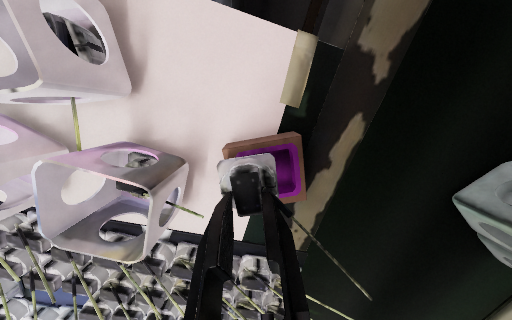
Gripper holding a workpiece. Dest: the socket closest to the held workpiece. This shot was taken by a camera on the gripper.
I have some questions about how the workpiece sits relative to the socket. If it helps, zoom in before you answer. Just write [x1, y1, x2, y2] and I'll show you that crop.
[180, 80, 340, 240]
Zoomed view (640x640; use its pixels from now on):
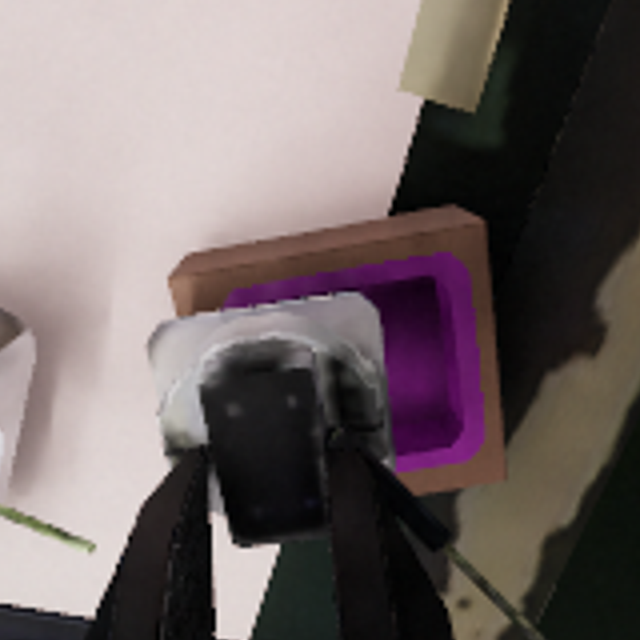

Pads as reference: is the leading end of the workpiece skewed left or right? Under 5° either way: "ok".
ok

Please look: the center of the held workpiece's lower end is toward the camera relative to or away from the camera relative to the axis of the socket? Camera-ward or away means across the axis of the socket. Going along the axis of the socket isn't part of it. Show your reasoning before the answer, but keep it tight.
Leading end at x=275, y=402, socket at x=356, y=379
Gap along the axis ≈ 17.3 mm
Pushed straight in, it lands at x=278, y=372
Its miss has a component of 13.0 px toward the camera
Scale that way ≈ 3.57 px/mm
Offset = 13.0 / 3.57 = 3.6 mm
Answer: toward

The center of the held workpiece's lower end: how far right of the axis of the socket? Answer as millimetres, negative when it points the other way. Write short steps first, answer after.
Leading end at x=275, y=402, socket at x=356, y=379
Gap along the axis ≈ 17.3 mm
Pushed straight in, it lands at x=278, y=372
Its miss has a component of 77.9 px left
Scale that way ≈ 3.88 px/mm
Offset = 77.9 / 3.88 = 20.1 mm
Answer: -20.1

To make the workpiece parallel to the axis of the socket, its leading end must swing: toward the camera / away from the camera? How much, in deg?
1° toward

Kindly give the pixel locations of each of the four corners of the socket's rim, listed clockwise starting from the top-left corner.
x=237, y=307, x=448, y=271, x=466, y=445, x=275, y=476

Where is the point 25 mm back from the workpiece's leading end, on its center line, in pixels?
x=272, y=459

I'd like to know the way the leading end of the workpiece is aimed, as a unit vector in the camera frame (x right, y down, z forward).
[-0.01, -0.30, 0.95]

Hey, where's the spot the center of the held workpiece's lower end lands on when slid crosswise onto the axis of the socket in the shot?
x=364, y=409
